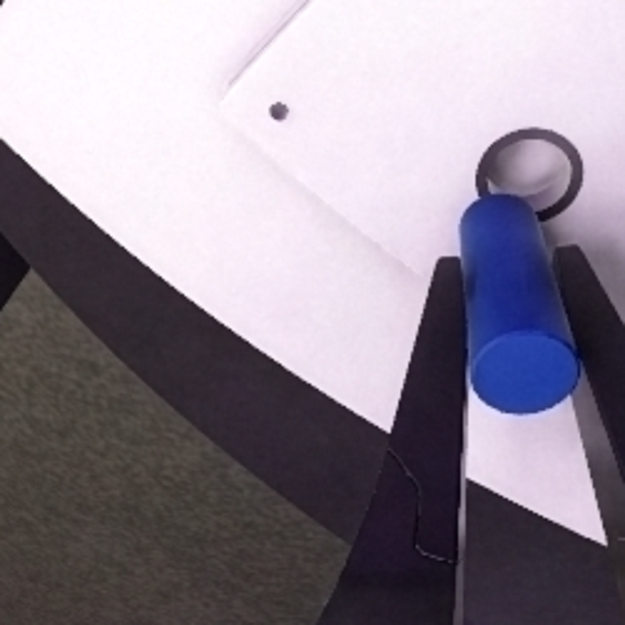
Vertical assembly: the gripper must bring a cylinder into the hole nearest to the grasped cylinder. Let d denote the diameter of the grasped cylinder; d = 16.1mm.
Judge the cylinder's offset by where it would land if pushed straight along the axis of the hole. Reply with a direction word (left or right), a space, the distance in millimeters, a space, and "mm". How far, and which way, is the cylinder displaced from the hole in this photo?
left 8.6 mm
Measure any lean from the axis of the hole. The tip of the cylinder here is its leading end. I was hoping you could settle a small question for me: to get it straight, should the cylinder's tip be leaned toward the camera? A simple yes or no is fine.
Yes
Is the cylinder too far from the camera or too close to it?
Too far from the camera, by 7.9 mm.
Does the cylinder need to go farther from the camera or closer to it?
Closer to the camera, by 7.9 mm.
